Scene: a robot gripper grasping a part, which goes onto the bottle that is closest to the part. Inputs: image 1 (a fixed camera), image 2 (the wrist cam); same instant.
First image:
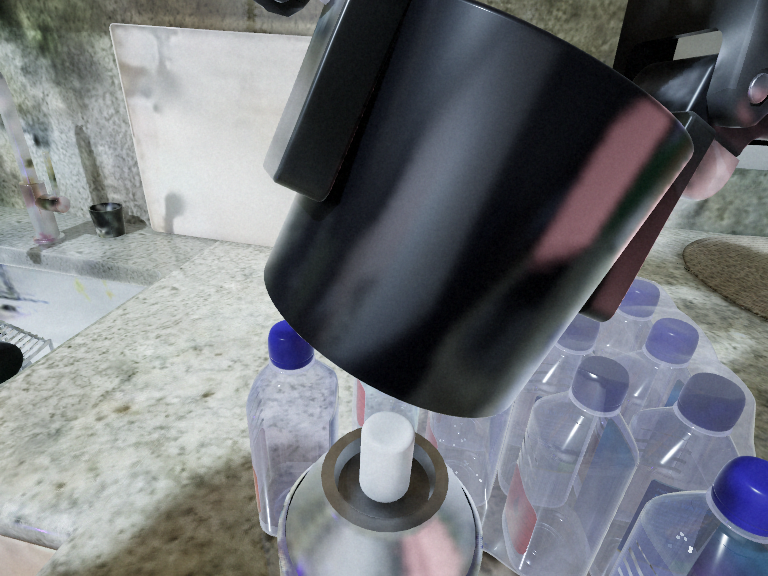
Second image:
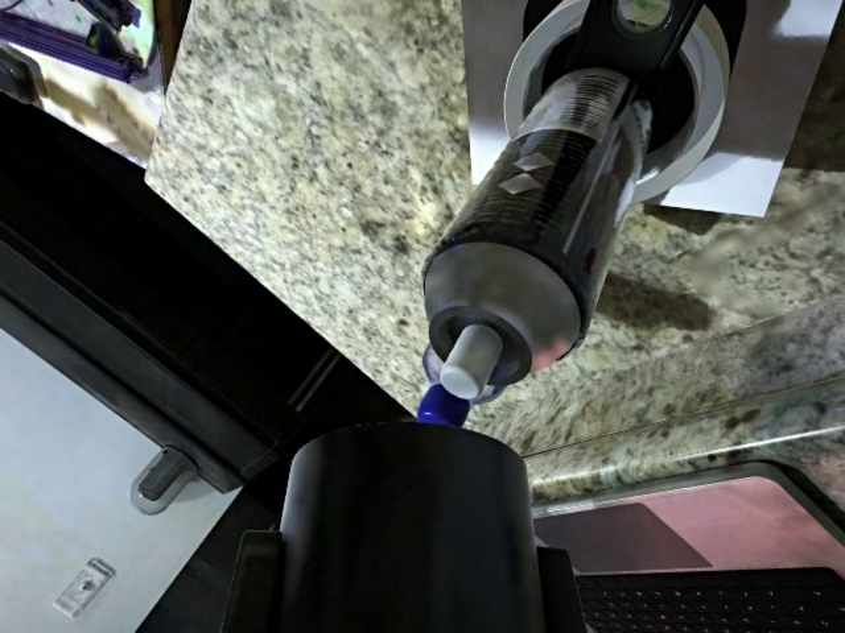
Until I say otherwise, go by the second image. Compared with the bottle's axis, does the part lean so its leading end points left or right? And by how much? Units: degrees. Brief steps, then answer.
Leading end at (409, 477)
20 mm back along its center line: (406, 574)
If it were straight, that would be at (365, 562)
The difference has a component of 42.4 px right
At about 5.12 px/mm, that's 42.4 / 5.12 = 8.3 mm
Its rear end leans asin(8.3 / 20) = 25° that way, so its leading end points left
Answer: left, 25 degrees
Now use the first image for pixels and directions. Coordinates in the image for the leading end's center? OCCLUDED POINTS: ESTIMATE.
(394, 318)
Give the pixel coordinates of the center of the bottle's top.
(388, 428)
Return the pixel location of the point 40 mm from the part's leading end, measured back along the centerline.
(507, 118)
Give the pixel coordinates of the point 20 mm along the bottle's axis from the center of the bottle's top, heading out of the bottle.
(394, 354)
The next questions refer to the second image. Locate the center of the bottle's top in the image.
(459, 385)
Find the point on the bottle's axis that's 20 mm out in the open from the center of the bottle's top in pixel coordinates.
(426, 448)
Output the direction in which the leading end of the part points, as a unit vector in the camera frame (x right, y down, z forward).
[0.01, -0.77, 0.64]
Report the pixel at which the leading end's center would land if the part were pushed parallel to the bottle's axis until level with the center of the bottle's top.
(457, 384)
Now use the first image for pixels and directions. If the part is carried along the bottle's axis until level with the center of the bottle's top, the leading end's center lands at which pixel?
(385, 427)
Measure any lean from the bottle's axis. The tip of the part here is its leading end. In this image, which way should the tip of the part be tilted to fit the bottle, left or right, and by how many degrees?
Right, 23 degrees
